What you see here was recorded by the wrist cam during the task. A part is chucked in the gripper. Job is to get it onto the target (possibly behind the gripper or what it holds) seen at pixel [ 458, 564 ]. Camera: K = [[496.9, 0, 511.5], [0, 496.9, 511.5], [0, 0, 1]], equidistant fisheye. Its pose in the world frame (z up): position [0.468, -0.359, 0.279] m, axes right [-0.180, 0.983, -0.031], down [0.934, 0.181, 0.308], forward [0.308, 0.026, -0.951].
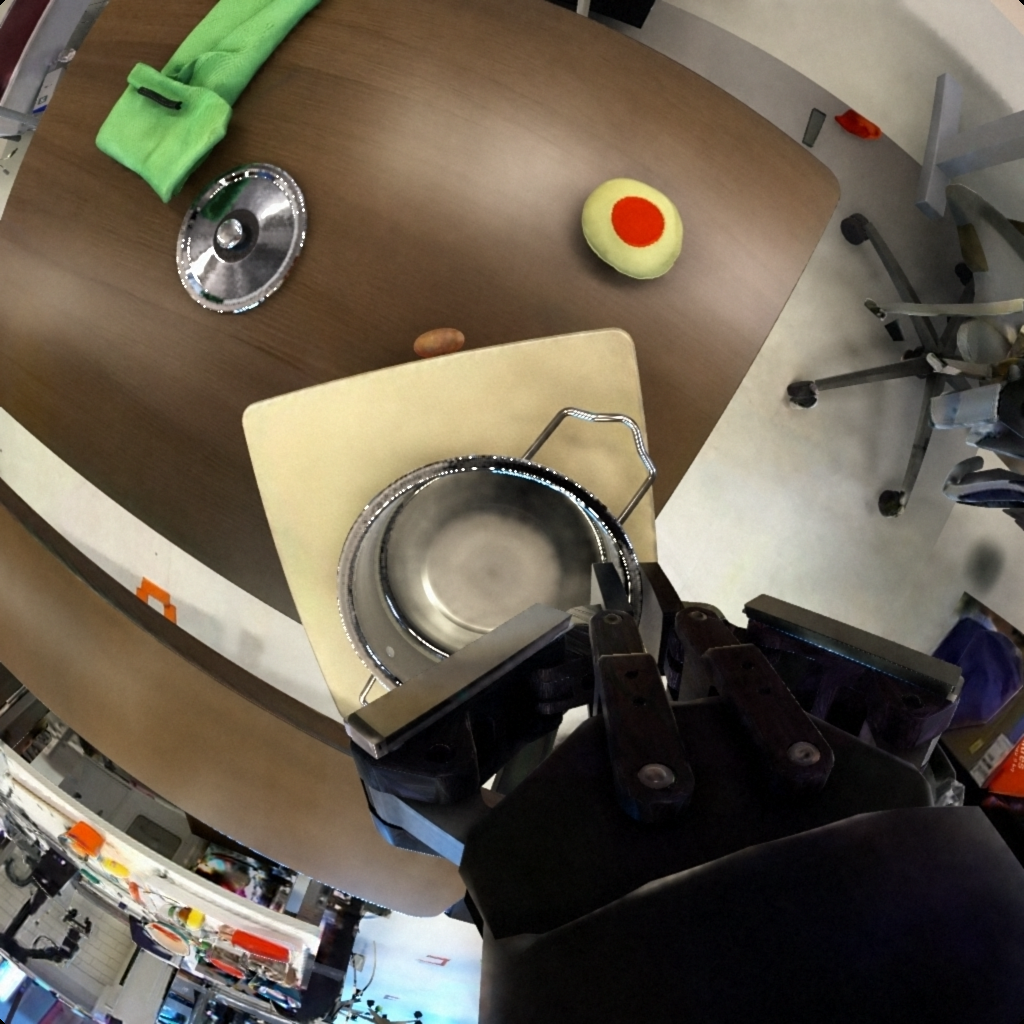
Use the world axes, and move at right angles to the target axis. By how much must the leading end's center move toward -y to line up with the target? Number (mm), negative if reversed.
12.9
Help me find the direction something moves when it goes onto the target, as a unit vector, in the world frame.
[0.00, 0.00, -1.00]
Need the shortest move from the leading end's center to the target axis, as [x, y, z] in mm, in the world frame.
[0.4, -12.9, 0.0]
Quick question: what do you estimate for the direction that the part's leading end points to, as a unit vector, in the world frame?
[0.00, 0.00, -1.00]
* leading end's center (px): (492, 572)
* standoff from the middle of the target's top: 2.5 mm
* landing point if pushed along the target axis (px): (492, 569)
